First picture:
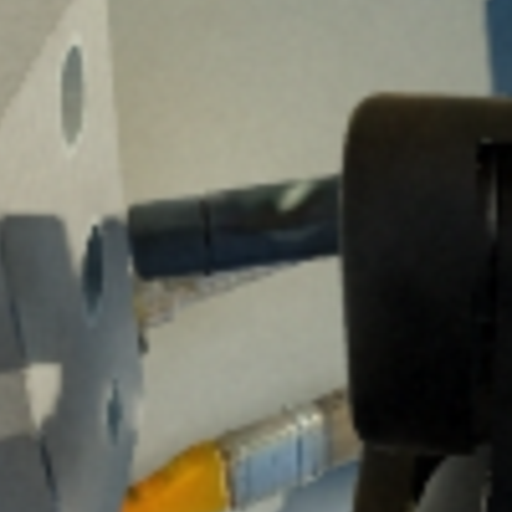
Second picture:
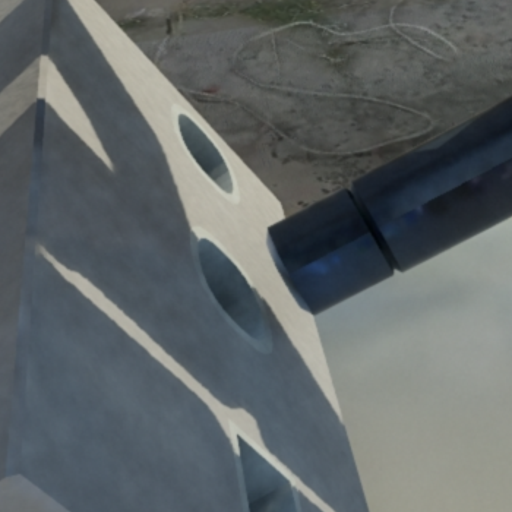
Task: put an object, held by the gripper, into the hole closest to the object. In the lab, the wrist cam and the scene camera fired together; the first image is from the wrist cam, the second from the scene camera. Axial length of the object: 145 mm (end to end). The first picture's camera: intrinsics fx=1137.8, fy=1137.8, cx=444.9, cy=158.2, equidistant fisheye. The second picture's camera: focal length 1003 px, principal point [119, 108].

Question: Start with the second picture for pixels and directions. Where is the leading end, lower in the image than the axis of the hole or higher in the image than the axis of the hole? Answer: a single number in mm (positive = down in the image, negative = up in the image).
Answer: 1.9
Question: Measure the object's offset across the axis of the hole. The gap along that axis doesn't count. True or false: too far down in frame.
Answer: True
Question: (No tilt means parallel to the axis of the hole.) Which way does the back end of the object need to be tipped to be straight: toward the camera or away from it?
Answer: The back end needs to be tipped toward the camera.
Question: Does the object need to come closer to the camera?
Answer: Yes.
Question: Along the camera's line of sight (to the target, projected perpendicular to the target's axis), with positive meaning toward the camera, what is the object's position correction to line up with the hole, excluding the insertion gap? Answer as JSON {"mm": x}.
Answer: {"mm": 4.2}
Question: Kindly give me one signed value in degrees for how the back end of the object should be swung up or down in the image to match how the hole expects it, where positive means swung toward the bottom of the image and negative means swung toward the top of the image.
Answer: -4°
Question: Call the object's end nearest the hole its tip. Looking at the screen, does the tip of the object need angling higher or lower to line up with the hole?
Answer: Lower
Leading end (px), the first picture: [130, 243]
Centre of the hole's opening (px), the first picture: [93, 271]
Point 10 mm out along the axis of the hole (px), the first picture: [160, 274]
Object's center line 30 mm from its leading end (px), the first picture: [333, 216]
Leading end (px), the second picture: [283, 275]
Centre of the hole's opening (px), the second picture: [231, 288]
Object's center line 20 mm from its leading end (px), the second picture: [438, 194]
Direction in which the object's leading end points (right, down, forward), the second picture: [-0.86, 0.48, 0.14]
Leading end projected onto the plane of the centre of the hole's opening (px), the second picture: [249, 296]
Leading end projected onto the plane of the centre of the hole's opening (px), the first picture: [97, 242]
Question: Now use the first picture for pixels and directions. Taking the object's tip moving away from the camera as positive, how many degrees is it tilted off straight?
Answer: -5°
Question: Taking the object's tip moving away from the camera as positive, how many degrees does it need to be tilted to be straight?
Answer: 5°
